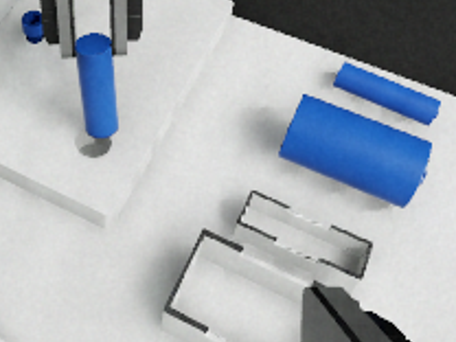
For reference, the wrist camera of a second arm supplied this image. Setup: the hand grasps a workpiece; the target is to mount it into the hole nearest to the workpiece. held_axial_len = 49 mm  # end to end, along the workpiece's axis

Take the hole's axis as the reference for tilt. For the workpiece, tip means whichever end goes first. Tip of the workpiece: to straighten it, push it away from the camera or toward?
Away
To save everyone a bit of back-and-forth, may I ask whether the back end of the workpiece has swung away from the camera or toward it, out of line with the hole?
Away
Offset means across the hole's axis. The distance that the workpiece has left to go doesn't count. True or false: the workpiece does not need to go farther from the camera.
True
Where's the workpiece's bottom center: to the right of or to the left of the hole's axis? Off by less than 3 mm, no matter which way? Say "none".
Right
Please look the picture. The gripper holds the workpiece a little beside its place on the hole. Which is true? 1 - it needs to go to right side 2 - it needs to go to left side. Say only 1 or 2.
2
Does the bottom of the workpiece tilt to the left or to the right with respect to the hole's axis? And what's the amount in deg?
Right, 5.0°
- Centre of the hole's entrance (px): (93,142)
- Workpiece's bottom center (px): (101,127)
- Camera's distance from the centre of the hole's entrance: 32.8 cm
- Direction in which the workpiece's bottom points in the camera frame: [0.09, 0.77, 0.63]
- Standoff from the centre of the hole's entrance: 4.9 mm
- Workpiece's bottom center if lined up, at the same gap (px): (93,136)
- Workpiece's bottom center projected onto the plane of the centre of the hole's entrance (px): (101,133)
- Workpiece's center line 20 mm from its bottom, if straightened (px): (102,101)
